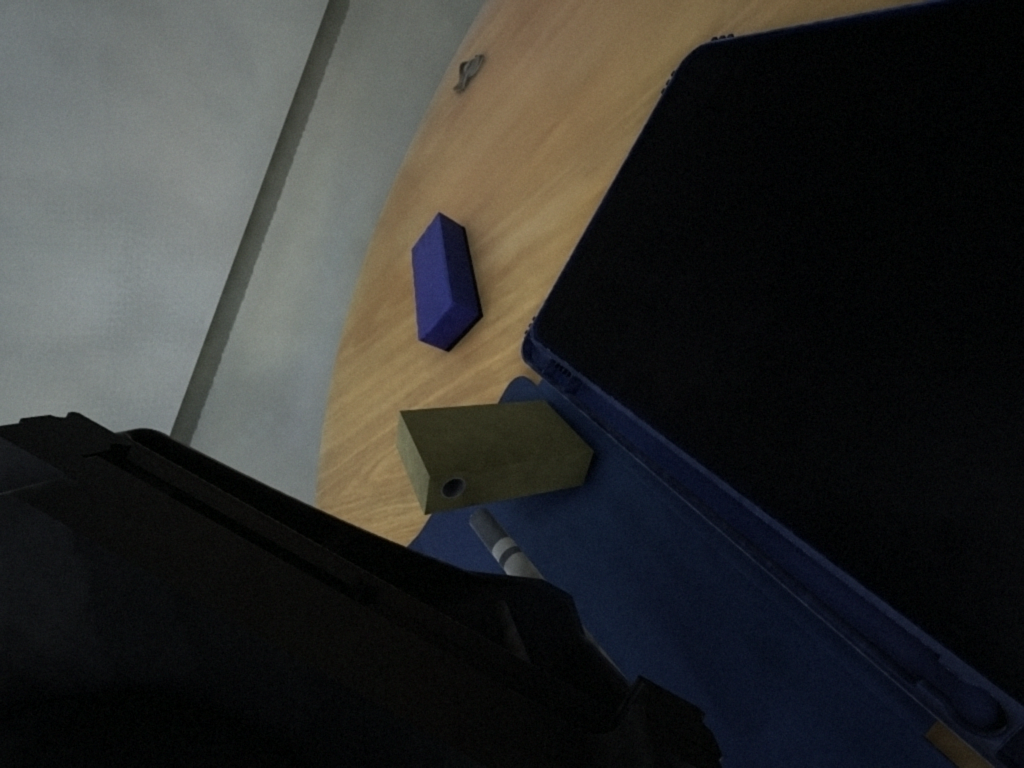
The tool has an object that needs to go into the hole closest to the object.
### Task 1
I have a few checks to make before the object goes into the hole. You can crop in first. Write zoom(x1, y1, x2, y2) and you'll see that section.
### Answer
zoom(420, 450, 530, 560)
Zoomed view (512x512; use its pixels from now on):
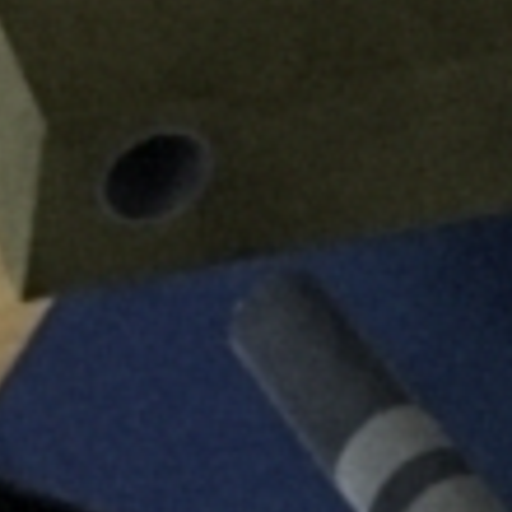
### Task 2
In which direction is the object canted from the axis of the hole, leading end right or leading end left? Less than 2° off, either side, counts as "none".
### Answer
left
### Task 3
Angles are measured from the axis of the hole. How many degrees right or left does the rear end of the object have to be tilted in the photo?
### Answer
8° left.
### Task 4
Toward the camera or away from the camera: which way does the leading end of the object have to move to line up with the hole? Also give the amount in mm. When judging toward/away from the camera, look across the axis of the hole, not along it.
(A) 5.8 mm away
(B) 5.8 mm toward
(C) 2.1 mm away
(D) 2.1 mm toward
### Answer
B
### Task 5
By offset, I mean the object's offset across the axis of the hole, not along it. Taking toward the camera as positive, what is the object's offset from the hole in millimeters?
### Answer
-5.8 mm
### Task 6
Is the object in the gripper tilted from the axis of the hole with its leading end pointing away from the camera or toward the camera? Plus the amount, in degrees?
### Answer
away, 1°
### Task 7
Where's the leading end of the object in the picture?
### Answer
[273, 309]
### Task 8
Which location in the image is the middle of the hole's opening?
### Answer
[156, 177]
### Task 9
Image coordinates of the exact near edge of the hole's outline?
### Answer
[137, 142]
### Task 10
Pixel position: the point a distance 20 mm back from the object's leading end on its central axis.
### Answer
[397, 468]
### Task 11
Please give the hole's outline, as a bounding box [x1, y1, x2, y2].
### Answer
[103, 133, 208, 220]
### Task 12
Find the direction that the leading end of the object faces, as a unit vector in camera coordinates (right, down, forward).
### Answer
[-0.54, -0.40, 0.74]
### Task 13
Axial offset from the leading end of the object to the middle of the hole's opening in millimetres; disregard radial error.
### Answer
14.7 mm
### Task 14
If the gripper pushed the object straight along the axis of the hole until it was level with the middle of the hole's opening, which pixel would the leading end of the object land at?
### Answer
[212, 196]
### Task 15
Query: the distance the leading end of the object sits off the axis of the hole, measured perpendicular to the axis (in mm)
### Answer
6.8 mm
